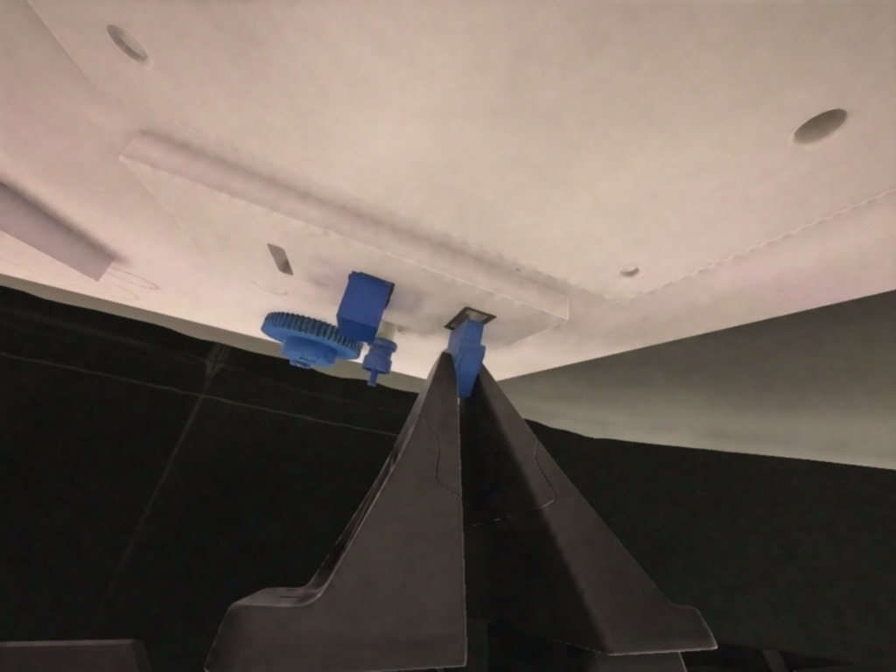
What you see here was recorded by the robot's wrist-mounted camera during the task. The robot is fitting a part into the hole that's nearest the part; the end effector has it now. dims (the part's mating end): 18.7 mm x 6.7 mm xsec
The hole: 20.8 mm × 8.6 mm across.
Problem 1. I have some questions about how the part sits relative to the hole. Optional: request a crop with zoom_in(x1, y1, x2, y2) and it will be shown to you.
zoom_in(420, 280, 540, 400)
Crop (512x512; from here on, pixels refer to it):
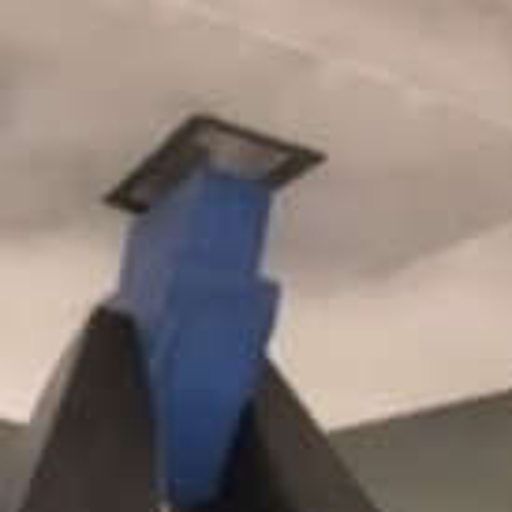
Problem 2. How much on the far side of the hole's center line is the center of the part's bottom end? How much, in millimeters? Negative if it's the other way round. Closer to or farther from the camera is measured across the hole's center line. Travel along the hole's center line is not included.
4.2
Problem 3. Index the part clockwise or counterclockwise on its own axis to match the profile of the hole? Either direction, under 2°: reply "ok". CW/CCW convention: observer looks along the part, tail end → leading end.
ok
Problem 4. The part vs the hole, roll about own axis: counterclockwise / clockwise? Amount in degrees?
0°
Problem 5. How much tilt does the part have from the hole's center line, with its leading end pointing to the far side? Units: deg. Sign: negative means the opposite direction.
0
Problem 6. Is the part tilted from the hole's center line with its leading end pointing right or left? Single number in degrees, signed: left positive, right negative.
0
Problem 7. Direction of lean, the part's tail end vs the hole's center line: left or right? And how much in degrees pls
0°
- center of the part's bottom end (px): (196, 206)
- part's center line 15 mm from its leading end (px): (168, 363)
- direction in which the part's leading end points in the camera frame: [0.19, -0.92, 0.33]
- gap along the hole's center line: 0.7 mm
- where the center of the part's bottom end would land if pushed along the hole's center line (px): (197, 199)
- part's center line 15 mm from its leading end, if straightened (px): (169, 363)
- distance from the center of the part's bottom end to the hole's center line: 4.2 mm
